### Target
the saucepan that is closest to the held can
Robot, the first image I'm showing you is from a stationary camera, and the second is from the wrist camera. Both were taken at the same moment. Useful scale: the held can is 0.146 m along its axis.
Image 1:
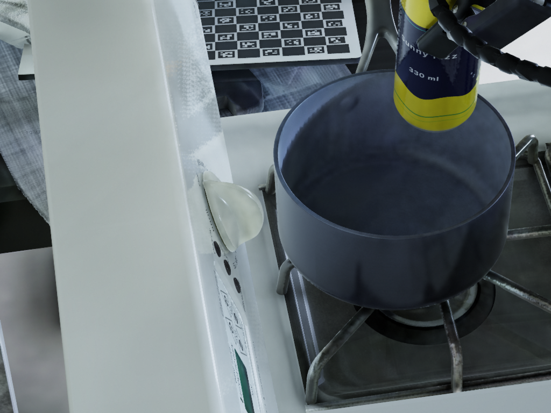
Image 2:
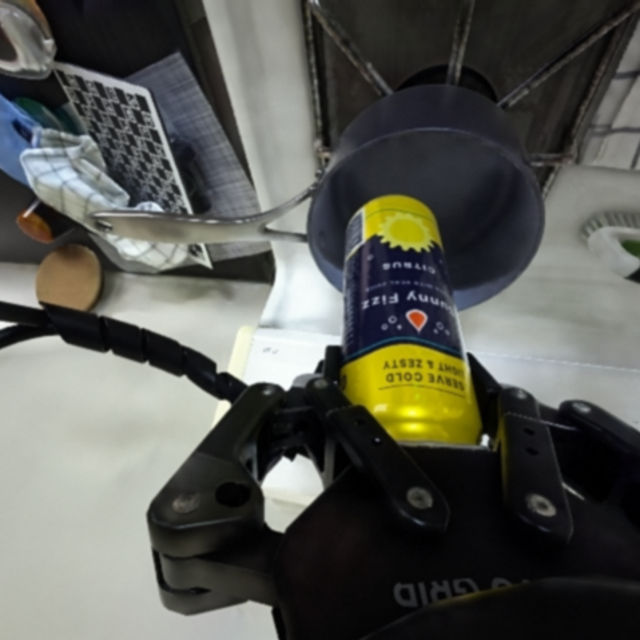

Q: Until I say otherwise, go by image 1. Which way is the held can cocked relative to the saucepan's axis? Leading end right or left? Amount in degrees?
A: 1.6° left
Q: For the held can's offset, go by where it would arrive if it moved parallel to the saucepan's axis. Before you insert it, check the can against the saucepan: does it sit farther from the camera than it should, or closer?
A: Farther
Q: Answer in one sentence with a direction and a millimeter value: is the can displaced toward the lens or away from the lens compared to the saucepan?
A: It is displaced 24.6 mm away from the lens.
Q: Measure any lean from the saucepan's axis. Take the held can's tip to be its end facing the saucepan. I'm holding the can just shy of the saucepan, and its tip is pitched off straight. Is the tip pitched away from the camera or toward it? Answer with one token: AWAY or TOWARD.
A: AWAY
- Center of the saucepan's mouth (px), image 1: [394, 150]
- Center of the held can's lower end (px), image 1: [434, 105]
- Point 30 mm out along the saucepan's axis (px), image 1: [394, 118]
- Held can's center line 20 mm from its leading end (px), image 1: [435, 86]
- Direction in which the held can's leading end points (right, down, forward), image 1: [0.01, 0.58, 0.81]
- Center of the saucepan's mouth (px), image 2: [413, 247]
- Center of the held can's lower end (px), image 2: [389, 228]
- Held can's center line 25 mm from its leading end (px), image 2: [392, 254]
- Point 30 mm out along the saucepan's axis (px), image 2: [412, 275]
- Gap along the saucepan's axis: 20.6 mm
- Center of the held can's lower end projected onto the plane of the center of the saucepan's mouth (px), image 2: [392, 209]
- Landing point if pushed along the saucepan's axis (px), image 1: [433, 126]
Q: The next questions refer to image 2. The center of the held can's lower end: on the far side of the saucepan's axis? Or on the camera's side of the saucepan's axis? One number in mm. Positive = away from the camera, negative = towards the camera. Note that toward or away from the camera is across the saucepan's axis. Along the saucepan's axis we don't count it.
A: -31.4
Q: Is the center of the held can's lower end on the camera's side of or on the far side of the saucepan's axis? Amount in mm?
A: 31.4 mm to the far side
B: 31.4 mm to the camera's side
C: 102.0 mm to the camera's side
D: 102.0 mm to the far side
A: B
